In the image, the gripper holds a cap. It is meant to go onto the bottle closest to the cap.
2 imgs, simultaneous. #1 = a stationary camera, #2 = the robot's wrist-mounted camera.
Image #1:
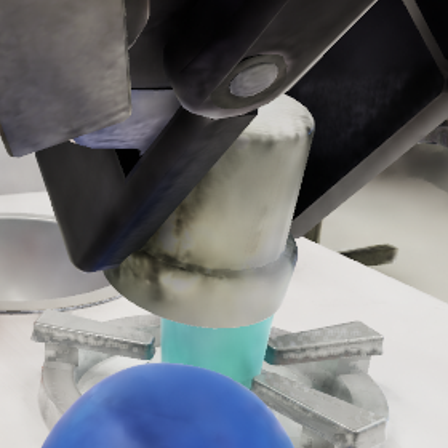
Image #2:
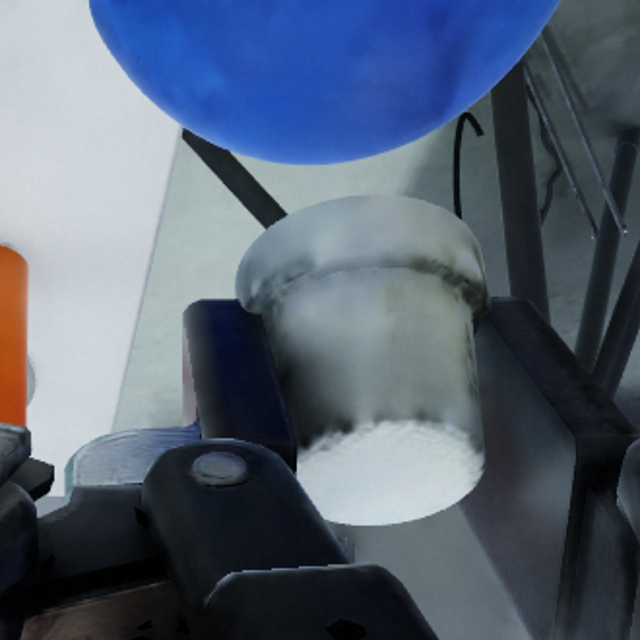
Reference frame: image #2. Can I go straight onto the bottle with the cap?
No. Tilt the cap's back end 3° left and 13° away from the camera, pivoting on its leading end. Then push it straight on.
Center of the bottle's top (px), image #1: (169,384)
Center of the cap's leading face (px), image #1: (190,274)
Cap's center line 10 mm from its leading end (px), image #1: (207,210)
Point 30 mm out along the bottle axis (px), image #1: (189,184)
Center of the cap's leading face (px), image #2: (357,274)
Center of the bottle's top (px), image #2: (351,133)
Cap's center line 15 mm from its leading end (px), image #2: (372,392)
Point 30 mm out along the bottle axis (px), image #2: (368,390)
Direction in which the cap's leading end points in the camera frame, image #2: [-0.01, -0.83, 0.55]
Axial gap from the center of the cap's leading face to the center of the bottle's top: 17.6 mm
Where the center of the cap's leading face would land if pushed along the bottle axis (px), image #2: (347,126)
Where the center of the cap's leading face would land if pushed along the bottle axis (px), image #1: (179,388)
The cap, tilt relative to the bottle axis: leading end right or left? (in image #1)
Left
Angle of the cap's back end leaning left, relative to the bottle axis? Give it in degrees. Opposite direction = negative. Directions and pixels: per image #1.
-8
